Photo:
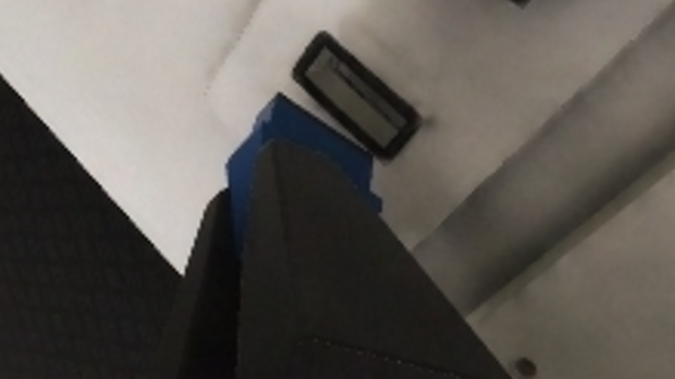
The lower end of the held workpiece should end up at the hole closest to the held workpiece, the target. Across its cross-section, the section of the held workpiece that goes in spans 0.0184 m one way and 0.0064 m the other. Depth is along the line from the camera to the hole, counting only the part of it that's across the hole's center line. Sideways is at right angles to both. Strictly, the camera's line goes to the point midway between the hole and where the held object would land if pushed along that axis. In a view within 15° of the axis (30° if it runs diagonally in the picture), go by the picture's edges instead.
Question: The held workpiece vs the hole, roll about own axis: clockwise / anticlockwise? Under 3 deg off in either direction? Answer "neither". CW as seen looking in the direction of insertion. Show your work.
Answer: Across its leading end, its midline runs from [267, 103] to [361, 167]
Matched to the hole, that would run from [264, 108] to [365, 163]
So it's rolled about 6° clockwise
=> Clockwise
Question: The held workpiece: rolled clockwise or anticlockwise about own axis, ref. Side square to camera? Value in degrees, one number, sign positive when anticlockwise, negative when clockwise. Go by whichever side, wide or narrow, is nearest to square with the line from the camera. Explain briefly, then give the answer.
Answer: Across its leading end, its midline runs from [267, 103] to [361, 167]
Square to the camera, that would run from [258, 122] to [373, 149]
So it's rolled about 26° clockwise
=> -26
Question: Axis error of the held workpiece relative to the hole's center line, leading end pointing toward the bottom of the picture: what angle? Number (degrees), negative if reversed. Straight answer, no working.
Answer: -26
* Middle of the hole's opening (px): [353, 97]
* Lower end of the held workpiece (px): [315, 136]
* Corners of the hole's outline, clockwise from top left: [324, 45], [407, 121], [382, 150], [302, 75]
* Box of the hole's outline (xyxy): [302, 45, 407, 150]
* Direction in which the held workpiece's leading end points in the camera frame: [0.22, -0.56, 0.80]
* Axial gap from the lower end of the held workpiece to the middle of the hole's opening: 15.6 mm
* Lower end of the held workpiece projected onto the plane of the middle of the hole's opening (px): [358, 107]
